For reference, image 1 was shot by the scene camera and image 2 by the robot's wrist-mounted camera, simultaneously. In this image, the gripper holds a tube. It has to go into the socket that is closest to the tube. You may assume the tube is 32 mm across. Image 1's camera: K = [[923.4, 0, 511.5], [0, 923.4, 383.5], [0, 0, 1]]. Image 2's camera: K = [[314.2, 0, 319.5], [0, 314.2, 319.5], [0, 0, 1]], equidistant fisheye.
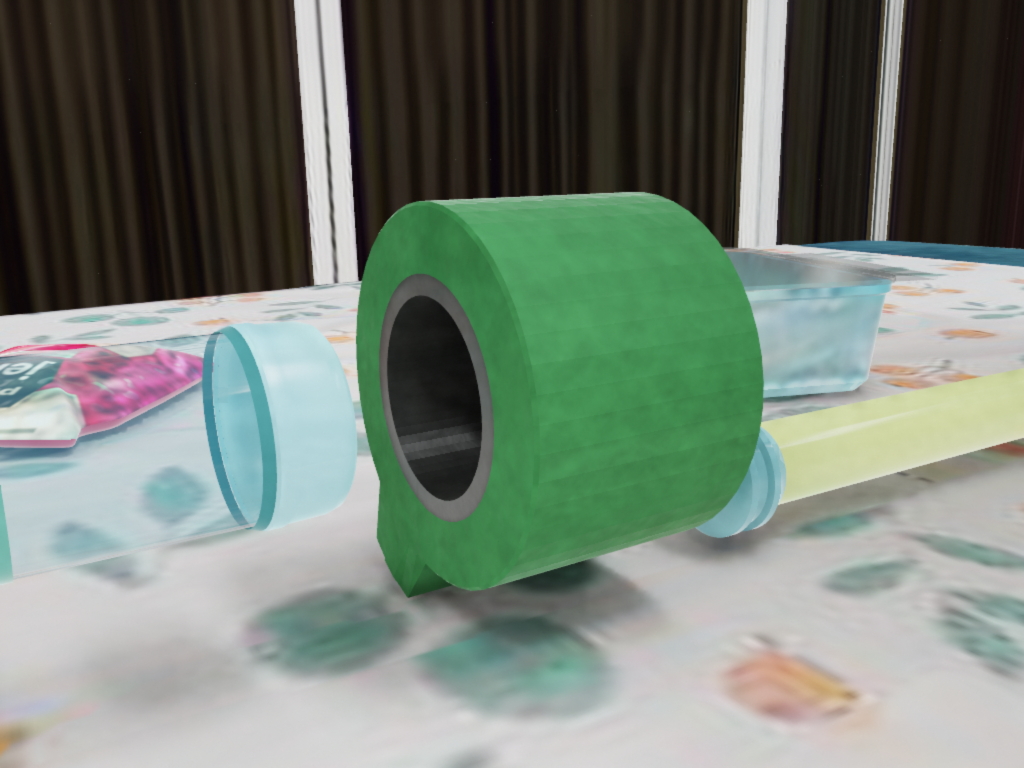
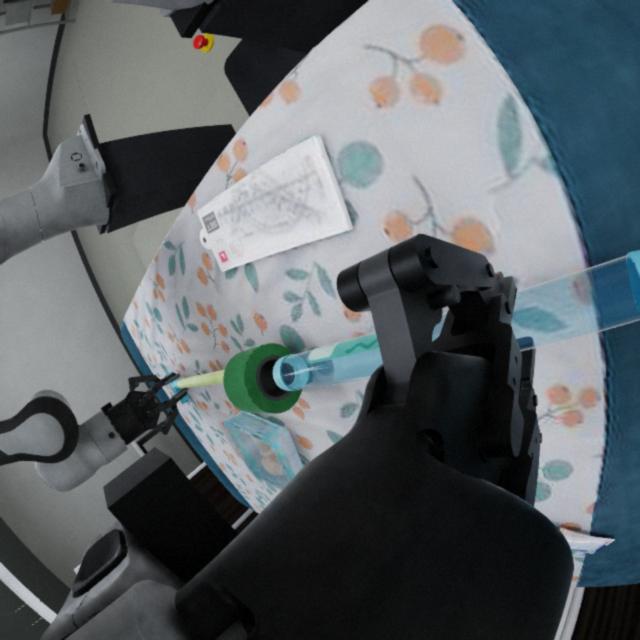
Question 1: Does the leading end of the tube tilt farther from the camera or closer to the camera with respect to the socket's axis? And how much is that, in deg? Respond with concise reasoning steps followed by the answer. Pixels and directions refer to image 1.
If it were straight, the tube would be seen about 71° from end-on
It's seen about 70° from end-on
Its tail end leans 71 - 70 = 1° closer to the camera, so its leading end points farther from the camera
So: 1 degree farther
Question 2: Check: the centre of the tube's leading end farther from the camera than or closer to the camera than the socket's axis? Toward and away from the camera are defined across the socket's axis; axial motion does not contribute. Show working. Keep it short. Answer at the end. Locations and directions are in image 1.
Image 1: leading end at (322,415), socket at (430,398)
Image 2: leading end at (286,373), socket at (275,378)
Let g be the gap along the axis, d the offset away from image 1's camera, and s the offset downward in image 1
s ≈ -0.1 mm
In image 1 it looks 17.4 mm out along the axis: 0.9 g + 0.43 d = 17.4
In image 2 it looks -2.2 mm across the axis (down is positive): 0.73 d - 0.68 s = -2.2
Solving: g = 20.8 mm, d = -3.1 mm
So: closer
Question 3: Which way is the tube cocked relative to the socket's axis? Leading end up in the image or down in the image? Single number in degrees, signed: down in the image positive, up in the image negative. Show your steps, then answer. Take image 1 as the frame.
Leading end at (322,415)
30 mm back along its center line: (124,448)
If it were straight, that would be at (123,448)
The difference has a component of 0.4 px down in the image
At about 6.96 px/mm, that's 0.4 / 6.96 = 0.1 mm
Its tail end leans asin(0.1 / 30) = 0° that way
So: 0
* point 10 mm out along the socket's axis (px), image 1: (377,407)
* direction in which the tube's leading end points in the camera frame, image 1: [0.84, -0.14, 0.52]
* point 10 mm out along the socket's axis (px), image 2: (281,377)
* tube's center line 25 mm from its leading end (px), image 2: (303,370)
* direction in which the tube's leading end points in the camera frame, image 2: [-0.66, 0.24, 0.72]
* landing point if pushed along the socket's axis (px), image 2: (273,376)
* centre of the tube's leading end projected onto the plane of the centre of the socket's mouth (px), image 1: (437,396)
